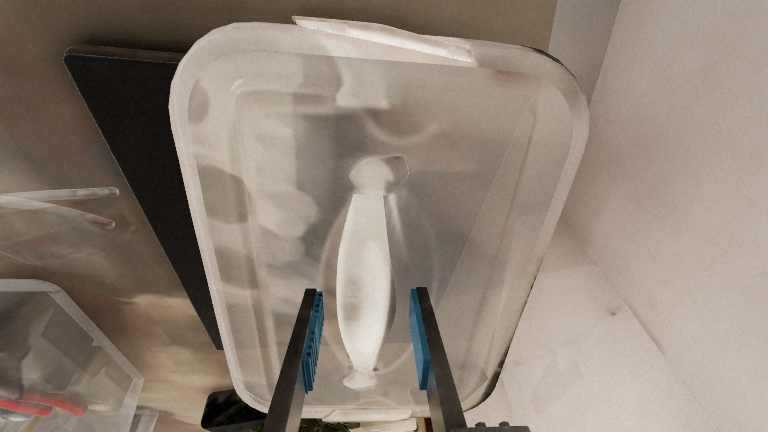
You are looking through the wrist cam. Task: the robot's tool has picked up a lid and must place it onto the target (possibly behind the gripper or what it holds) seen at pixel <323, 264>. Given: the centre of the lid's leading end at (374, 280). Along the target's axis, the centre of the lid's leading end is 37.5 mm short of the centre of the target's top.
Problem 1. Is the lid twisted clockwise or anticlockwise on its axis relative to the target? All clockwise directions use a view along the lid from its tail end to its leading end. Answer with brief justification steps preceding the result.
Across its leading end, its midline runs from (210, 276) to (527, 284)
Matched to the target, that would run from (209, 272) to (525, 288)
So it's rolled about 2° anticlockwise
Final answer: Anticlockwise

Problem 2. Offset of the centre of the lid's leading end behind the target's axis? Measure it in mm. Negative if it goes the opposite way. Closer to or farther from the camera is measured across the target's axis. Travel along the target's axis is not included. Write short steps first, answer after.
Leading end at (374, 280), target at (323, 264)
Gap along the axis ≈ 37.5 mm
Pushed straight on, it lands at (370, 234)
Its miss has a component of 29.0 px toward the viewer
Scale that way ≈ 0.93 px/mm
Offset = 29.0 / 0.93 = 31.2 mm
Final answer: -31.2

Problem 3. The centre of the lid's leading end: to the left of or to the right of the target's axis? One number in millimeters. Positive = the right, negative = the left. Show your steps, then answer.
Leading end at (374, 280), target at (323, 264)
Gap along the axis ≈ 37.5 mm
Pushed straight on, it lands at (370, 234)
Its miss has a component of 47.0 px to the right
Scale that way ≈ 1.43 px/mm
Offset = 47.0 / 1.43 = 32.9 mm
Final answer: 32.9

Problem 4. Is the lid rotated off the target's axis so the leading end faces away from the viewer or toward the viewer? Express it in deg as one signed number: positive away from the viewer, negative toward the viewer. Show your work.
Leading end at (374, 280)
10 mm back along its center line: (374, 292)
If it were straight, that would be at (375, 295)
The difference has a component of 2.5 px toward the viewer
At about 0.99 px/mm, that's 2.5 / 0.99 = 2.5 mm
Its tail end leans asin(2.5 / 10) = 14° that way, so its leading end points away from the viewer
Final answer: 14

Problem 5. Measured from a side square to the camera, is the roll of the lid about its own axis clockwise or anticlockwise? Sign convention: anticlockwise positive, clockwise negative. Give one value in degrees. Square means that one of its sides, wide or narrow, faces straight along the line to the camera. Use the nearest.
-4

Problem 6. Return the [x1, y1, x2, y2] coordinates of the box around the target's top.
[57, 57, 533, 351]

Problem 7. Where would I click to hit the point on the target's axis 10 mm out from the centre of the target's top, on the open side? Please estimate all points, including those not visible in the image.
(323, 275)

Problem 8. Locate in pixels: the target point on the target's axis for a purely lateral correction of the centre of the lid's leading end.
(321, 310)
